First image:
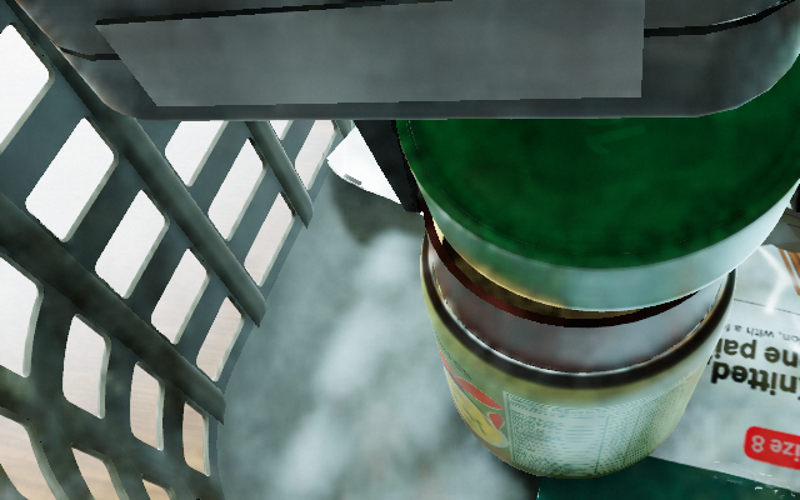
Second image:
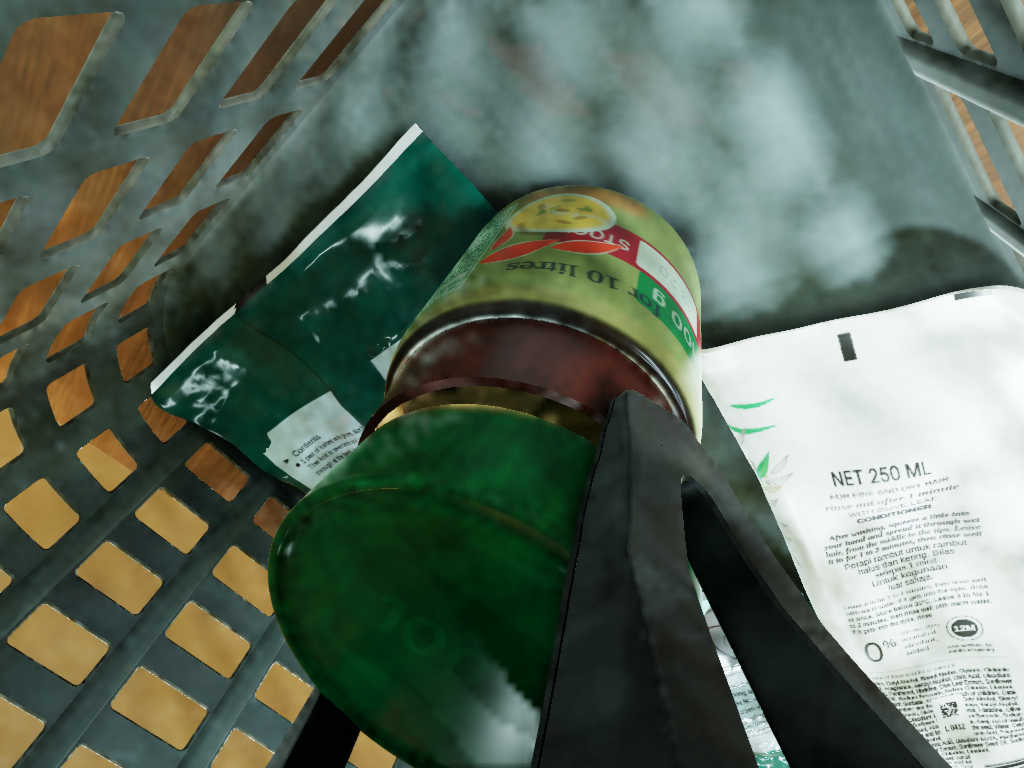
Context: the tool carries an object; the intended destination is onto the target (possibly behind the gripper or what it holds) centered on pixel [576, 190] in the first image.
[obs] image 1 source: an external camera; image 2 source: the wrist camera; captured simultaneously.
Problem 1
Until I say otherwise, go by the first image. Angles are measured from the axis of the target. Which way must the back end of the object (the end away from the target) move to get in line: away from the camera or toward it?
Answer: Away from the camera

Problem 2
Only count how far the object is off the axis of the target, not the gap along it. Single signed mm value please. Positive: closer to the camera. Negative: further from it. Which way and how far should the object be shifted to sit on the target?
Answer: 5

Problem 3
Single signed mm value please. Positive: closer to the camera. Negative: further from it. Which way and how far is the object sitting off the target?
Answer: -5

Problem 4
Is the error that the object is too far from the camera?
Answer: Yes

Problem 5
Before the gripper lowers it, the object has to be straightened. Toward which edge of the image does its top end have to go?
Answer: Right

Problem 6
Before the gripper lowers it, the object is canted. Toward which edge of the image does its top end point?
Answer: Left

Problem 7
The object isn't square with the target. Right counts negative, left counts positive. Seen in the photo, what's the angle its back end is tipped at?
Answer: 3°

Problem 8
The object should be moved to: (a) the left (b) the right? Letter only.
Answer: a

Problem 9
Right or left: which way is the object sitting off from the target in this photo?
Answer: right
